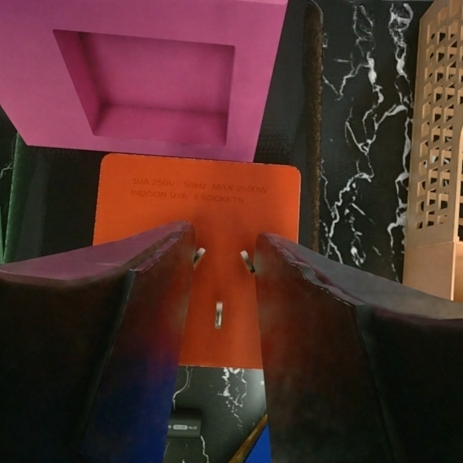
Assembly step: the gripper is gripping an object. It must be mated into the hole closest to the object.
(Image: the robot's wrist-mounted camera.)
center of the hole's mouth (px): [153, 97]
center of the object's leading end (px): [205, 180]
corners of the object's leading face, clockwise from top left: [103, 151], [299, 165], [273, 200], [139, 191]
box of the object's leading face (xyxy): [103, 151, 299, 200]
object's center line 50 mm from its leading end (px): [195, 318]
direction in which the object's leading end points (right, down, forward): [0.06, -0.99, 0.11]
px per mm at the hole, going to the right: 2.6
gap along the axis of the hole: 35.7 mm
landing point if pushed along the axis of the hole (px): [211, 103]

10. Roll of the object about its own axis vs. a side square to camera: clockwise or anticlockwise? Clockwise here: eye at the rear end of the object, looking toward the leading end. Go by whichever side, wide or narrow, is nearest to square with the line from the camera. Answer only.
anticlockwise

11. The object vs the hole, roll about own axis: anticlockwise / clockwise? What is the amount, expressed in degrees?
anticlockwise, 1 degree

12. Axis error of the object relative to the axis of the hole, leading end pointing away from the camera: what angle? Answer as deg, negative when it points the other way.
-17
